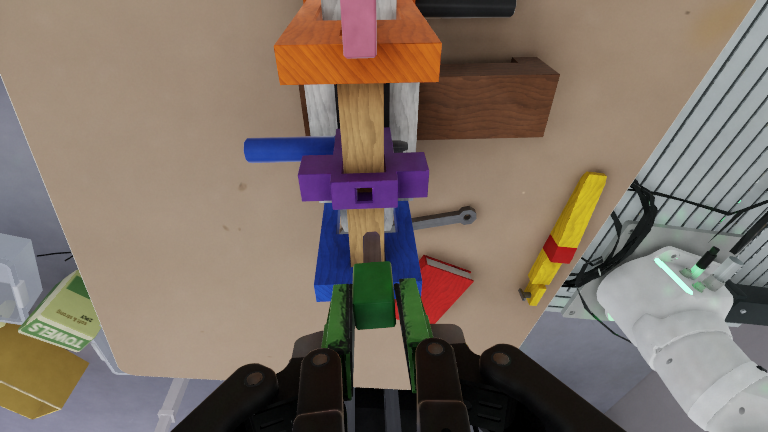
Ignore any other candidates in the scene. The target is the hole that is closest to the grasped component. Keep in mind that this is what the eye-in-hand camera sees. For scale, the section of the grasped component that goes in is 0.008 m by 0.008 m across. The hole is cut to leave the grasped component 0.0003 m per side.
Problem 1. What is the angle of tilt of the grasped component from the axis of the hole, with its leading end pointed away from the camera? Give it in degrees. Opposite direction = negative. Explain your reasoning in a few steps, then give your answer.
If it were straight, the grasped component would be seen about 40° from end-on
It's seen about 36° from end-on
Its back end leans 40 - 36 = 4° toward the camera, so its leading end points away from the camera
Final answer: 4
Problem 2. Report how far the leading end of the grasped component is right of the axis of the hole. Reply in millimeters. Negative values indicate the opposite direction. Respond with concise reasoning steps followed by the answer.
Leading end at (371,235), hole at (364,195)
Gap along the axis ≈ 27.3 mm
Pushed straight in, it lands at (370,203)
Its miss has a component of 5.7 px right
Scale that way ≈ 1.84 px/mm
Offset = 5.7 / 1.84 = 3.1 mm
Final answer: 3.1
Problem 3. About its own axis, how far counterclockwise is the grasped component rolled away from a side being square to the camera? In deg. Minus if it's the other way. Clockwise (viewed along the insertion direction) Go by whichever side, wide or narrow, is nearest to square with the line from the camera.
3
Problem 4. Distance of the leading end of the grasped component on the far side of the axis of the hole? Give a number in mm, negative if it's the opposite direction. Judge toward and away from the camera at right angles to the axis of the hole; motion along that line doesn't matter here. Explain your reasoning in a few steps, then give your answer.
Leading end at (371,235), hole at (364,195)
Gap along the axis ≈ 27.3 mm
Pushed straight in, it lands at (370,203)
Its miss has a component of 8.0 px away from the camera
Scale that way ≈ 1.51 px/mm
Offset = 8.0 / 1.51 = 5.3 mm
Final answer: 5.3
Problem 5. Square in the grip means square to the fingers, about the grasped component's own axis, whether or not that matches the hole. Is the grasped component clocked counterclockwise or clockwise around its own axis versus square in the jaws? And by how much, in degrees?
counterclockwise, 2°
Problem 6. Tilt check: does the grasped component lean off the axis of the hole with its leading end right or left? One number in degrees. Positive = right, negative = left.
0
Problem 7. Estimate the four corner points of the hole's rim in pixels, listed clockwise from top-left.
(355,188), (373,188), (373,202), (356,202)
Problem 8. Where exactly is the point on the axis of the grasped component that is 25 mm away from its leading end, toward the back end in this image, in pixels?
(373,269)
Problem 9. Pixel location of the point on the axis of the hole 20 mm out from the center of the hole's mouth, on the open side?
(365,218)
